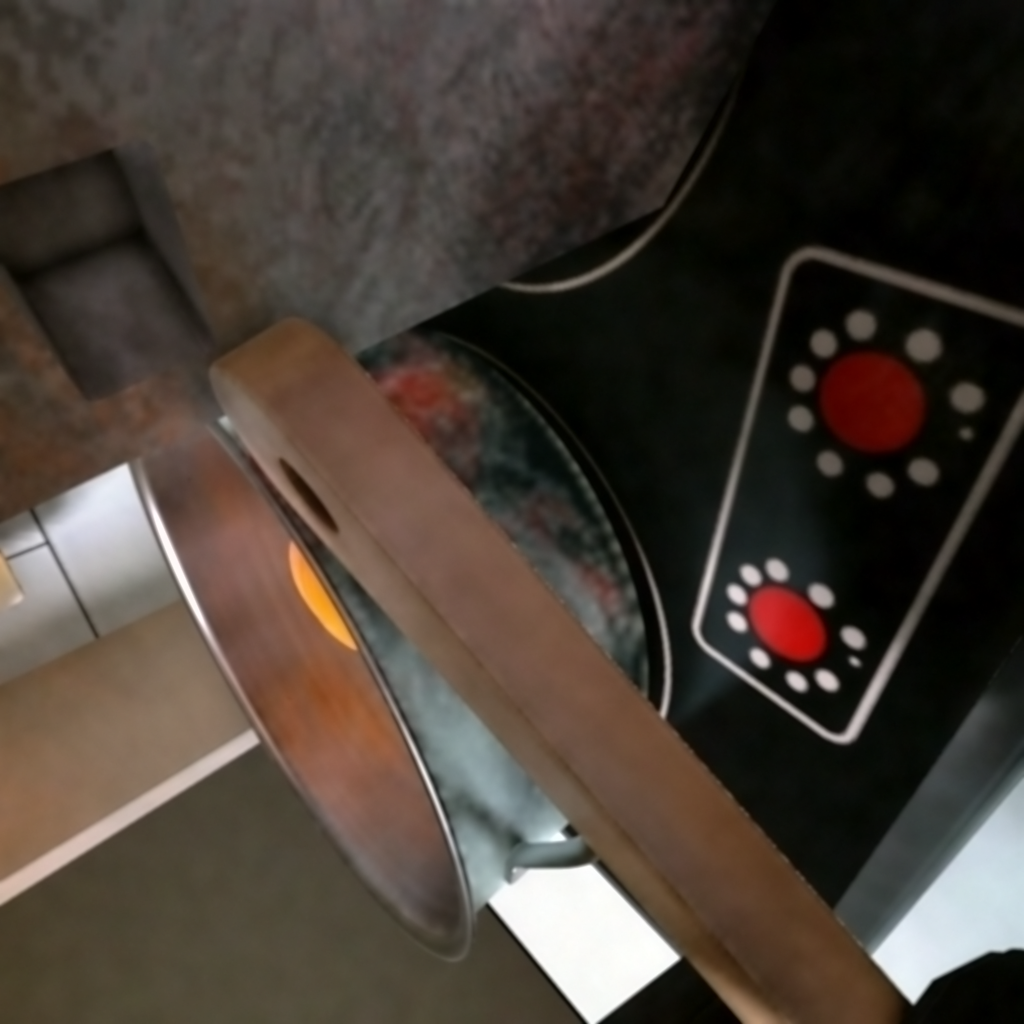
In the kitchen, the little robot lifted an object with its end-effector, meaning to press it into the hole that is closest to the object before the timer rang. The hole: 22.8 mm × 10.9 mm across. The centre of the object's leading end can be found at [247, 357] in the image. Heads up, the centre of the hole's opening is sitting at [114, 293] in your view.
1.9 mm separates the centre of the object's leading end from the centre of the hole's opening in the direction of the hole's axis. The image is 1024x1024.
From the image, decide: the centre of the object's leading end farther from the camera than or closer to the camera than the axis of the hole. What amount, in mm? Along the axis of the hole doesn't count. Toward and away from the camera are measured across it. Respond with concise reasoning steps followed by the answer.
Leading end at [247, 357], hole at [114, 293]
Gap along the axis ≈ 1.9 mm
Pushed straight in, it lands at [235, 339]
Its miss has a component of 94.9 px farther from the camera
Scale that way ≈ 7.87 px/mm
Offset = 94.9 / 7.87 = 12.1 mm
So: 12.1 mm farther
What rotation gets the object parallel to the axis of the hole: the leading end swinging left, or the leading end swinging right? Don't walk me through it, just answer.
right
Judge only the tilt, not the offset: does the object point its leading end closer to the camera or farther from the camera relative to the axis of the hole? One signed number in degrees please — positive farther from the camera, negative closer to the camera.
-3
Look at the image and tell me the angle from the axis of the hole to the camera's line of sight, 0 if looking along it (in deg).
54
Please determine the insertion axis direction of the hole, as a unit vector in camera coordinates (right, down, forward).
[-0.56, -0.81, 0.15]
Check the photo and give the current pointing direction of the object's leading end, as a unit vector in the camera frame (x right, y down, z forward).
[-0.66, -0.75, 0.08]
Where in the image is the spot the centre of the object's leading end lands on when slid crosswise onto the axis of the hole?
[128, 316]
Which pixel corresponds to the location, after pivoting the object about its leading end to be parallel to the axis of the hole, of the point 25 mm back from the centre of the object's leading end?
[407, 605]
